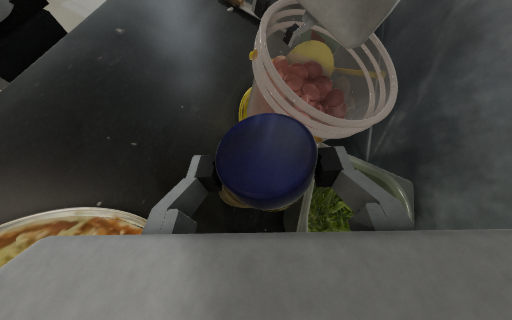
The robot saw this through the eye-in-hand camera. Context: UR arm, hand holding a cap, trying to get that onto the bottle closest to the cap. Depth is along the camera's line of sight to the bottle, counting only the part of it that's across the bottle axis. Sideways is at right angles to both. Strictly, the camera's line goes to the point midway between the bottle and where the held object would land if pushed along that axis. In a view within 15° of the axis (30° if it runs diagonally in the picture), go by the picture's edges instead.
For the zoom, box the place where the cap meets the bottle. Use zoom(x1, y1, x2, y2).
zoom(160, 100, 330, 270)
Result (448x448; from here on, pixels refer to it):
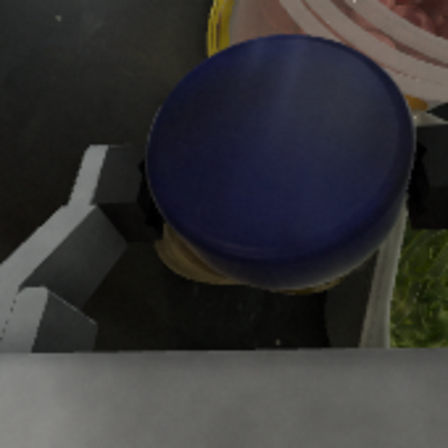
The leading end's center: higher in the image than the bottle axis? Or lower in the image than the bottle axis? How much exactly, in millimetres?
higher, 10.5 mm
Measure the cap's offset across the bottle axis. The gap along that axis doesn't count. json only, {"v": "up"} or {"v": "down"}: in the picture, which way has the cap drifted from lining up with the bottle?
{"v": "up"}
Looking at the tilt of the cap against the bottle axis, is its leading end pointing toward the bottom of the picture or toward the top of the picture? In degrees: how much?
down, 24.9°
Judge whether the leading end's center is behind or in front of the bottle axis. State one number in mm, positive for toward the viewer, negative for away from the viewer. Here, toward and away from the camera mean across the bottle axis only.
15.5
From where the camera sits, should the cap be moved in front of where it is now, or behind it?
behind
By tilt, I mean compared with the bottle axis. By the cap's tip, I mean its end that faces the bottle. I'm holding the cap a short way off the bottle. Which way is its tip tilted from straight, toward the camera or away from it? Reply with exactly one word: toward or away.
away
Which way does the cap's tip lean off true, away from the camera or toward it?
Away
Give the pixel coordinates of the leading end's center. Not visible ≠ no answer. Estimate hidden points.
(283, 172)
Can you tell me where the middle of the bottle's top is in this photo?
(317, 198)
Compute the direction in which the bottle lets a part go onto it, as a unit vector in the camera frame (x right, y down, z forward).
[-0.24, 0.26, 0.93]
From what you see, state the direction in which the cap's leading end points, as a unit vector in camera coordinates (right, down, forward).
[0.18, 0.50, 0.85]
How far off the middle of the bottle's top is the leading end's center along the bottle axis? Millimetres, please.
23.5 mm
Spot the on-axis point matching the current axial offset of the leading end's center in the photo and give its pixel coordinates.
(352, 182)
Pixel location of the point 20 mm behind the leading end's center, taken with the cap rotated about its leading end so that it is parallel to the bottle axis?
(314, 150)
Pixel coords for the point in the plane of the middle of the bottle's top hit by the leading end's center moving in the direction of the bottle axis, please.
(258, 190)
